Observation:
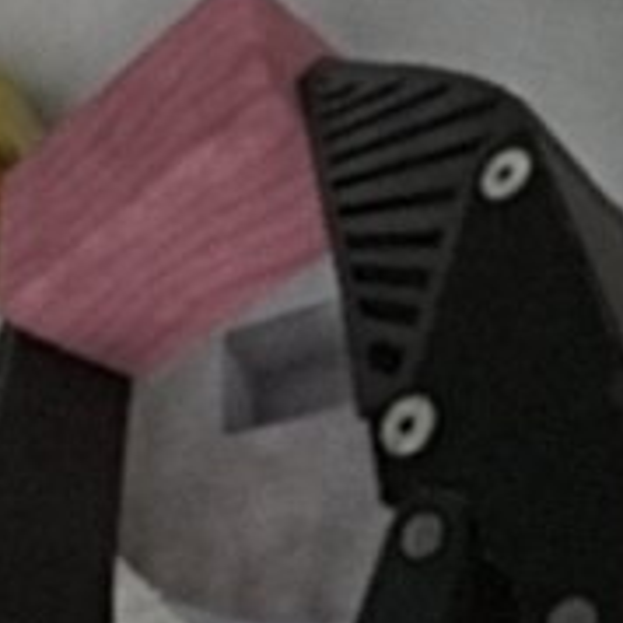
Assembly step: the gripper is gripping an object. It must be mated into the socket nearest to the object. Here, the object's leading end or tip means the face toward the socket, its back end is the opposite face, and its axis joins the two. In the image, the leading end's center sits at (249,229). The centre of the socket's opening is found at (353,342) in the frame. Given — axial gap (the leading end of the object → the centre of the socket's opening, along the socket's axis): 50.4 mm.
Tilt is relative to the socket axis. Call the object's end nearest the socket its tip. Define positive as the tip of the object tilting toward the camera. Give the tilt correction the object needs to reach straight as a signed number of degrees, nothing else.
11

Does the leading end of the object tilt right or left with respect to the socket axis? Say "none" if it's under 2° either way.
Right

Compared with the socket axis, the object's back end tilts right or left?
Left

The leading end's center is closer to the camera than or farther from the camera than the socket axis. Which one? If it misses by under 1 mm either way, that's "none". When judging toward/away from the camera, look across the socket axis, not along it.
Closer

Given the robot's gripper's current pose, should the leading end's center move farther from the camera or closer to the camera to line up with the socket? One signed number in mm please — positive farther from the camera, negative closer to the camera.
14.7

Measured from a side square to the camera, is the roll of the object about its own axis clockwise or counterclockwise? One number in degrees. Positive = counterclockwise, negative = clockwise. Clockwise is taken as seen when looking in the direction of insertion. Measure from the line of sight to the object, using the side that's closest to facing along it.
-34
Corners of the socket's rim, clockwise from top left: (222,332), (472,249), (508,349), (221,438)
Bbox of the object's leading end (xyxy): [127, 68, 415, 384]
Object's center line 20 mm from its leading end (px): (171,181)
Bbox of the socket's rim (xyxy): [221, 249, 508, 438]
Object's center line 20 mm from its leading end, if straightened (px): (206,142)
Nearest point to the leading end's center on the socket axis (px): (274,172)
